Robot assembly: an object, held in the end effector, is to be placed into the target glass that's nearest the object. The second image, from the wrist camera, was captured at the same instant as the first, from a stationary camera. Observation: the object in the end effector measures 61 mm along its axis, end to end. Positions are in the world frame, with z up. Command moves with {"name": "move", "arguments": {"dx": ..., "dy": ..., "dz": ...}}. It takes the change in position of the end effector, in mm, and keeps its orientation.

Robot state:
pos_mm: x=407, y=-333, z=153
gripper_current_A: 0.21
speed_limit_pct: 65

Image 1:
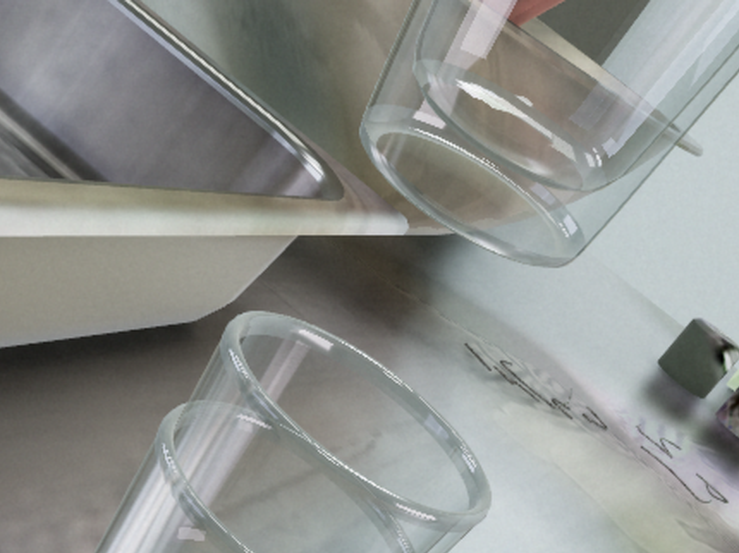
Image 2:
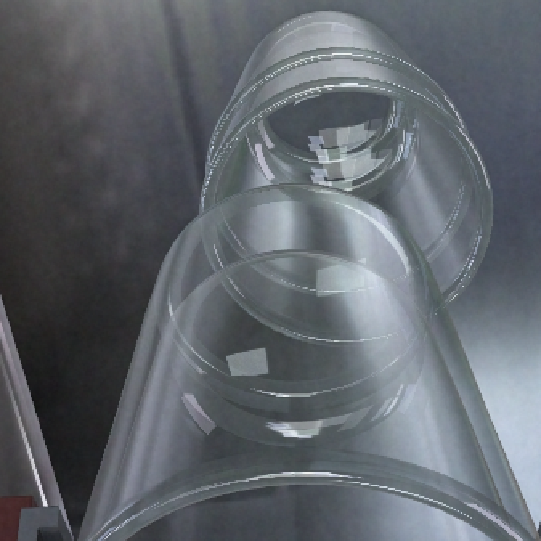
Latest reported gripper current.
0.21 A
